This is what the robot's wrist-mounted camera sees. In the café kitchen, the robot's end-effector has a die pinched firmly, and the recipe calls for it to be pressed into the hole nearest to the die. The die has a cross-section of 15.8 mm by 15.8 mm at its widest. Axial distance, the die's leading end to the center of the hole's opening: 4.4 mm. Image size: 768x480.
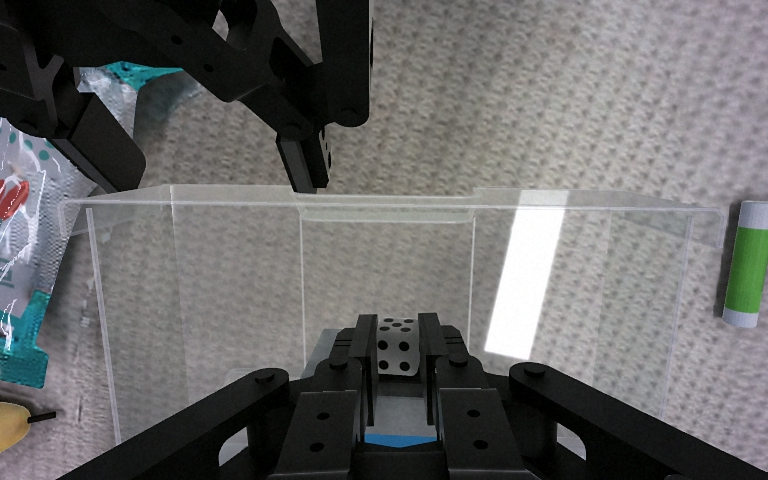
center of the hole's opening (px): [402, 366]
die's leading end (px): [398, 365]
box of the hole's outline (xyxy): [374, 353, 431, 381]
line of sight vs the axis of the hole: 62.2 degrees
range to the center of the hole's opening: 16.9 cm
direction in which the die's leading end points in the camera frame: [0.04, 0.98, 0.21]

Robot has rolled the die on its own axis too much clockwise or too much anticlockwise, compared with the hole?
clockwise

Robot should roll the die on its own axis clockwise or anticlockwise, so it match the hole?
anticlockwise

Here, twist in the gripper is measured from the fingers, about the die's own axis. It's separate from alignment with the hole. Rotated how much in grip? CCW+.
-9.9°

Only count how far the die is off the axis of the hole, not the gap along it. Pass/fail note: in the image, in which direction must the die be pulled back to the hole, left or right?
Right

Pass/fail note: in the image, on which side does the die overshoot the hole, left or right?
Left

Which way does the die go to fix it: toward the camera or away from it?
Away from the camera, 7.7 mm.
